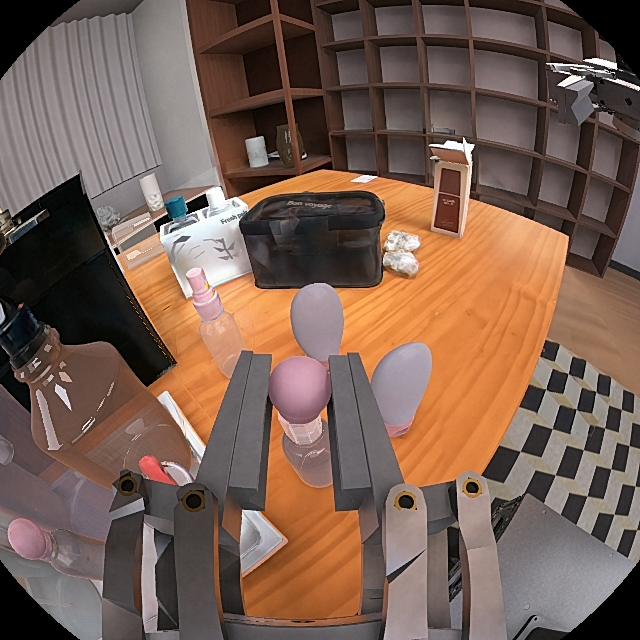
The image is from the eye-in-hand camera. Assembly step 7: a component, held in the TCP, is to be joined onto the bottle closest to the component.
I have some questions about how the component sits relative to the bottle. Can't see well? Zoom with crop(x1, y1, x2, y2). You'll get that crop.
crop(250, 350, 350, 450)
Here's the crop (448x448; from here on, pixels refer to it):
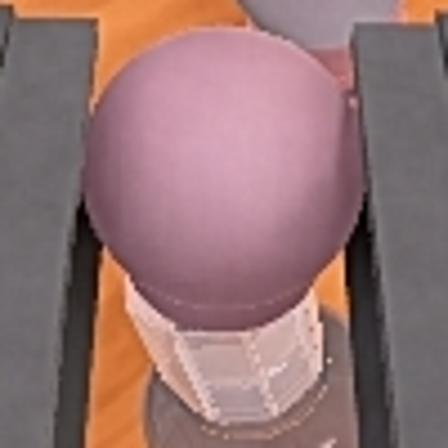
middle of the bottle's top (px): (210, 263)
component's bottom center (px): (222, 248)
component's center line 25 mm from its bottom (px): (224, 79)
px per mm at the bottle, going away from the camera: 8.6
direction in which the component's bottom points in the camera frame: [-0.06, 0.78, 0.62]
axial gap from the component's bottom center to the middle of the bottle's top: 2.7 mm
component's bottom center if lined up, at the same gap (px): (205, 250)
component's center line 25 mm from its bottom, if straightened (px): (170, 95)
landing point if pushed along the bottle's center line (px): (227, 262)
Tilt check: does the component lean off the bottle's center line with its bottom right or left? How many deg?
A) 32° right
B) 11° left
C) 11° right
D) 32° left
B
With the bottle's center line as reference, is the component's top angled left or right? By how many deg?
right, 11°
